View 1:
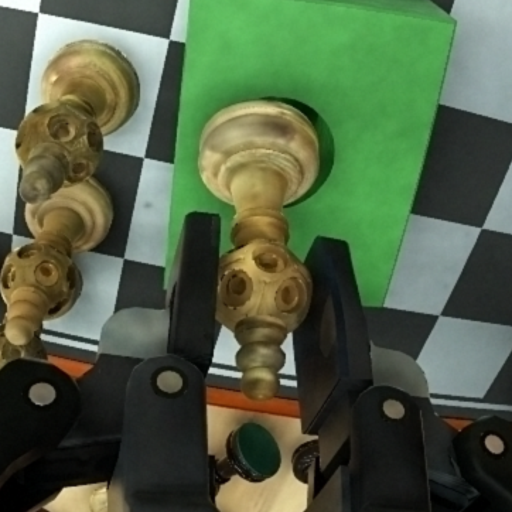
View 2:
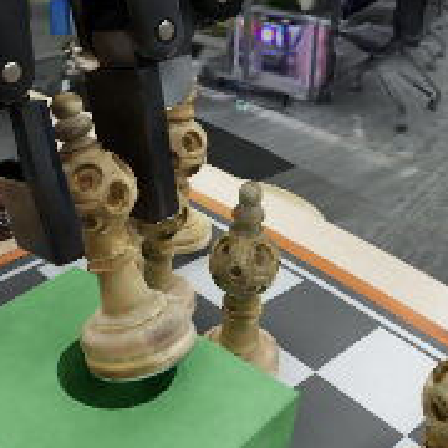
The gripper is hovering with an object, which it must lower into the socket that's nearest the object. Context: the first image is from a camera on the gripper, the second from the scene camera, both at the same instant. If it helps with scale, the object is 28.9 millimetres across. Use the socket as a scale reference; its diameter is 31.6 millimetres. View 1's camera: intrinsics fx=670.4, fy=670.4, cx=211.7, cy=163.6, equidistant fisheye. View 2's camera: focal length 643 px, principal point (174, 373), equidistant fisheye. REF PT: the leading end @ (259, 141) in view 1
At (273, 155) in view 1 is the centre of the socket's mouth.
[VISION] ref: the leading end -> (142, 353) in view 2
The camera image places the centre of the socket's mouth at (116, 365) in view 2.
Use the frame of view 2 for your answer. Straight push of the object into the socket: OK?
Not yet. Tilt the object's rear end 14° to the right and 14° nearer to the camera, pivoting on its leading end. Move the object 0.007 m to the left. Then slide it straight in.
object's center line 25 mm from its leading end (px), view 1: (261, 220)
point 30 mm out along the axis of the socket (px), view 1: (281, 215)
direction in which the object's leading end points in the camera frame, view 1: [0.03, -0.71, 0.70]
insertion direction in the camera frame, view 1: [0.02, -0.44, 0.90]
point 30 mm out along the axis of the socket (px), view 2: (109, 269)
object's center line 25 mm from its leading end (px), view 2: (113, 264)
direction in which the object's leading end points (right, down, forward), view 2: [0.26, 0.84, 0.48]
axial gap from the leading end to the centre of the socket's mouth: 0.005 m
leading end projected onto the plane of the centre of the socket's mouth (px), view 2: (143, 366)
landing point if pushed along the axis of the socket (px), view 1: (258, 134)
